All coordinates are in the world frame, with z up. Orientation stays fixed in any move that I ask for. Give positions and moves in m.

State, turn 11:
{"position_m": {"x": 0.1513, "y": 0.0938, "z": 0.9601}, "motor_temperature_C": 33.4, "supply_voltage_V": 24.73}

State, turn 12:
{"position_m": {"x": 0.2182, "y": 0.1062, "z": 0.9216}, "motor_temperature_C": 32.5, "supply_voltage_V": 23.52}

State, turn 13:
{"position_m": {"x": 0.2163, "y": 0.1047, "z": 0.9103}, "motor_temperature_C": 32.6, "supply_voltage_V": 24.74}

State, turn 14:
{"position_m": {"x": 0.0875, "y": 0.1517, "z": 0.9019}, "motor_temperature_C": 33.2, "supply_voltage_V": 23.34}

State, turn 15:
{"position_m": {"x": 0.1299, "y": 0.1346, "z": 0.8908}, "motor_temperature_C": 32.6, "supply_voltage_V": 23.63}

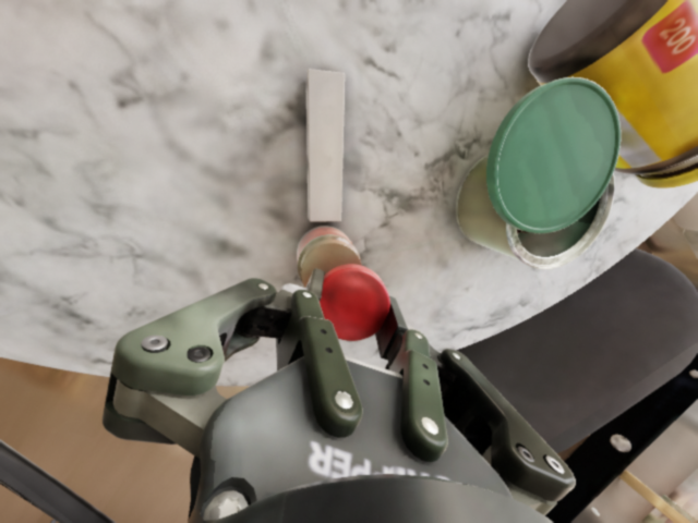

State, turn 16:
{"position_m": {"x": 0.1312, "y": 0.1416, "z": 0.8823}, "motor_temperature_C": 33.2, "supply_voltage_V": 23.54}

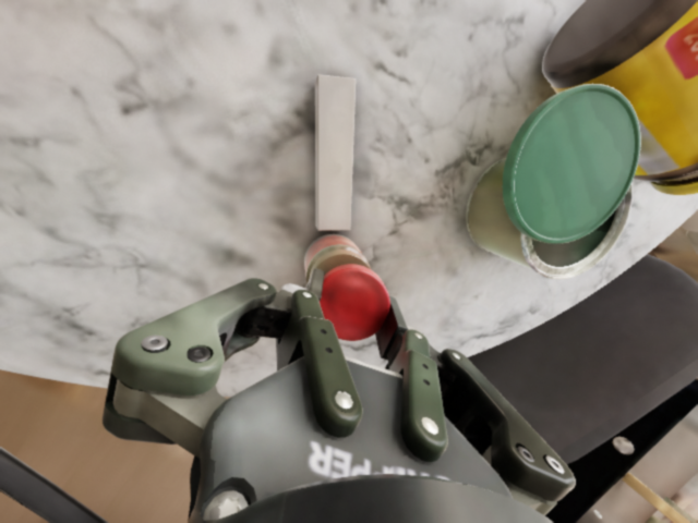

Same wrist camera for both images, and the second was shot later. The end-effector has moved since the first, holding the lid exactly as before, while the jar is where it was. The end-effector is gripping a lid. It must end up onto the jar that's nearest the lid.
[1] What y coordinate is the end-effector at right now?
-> 0.1416 m
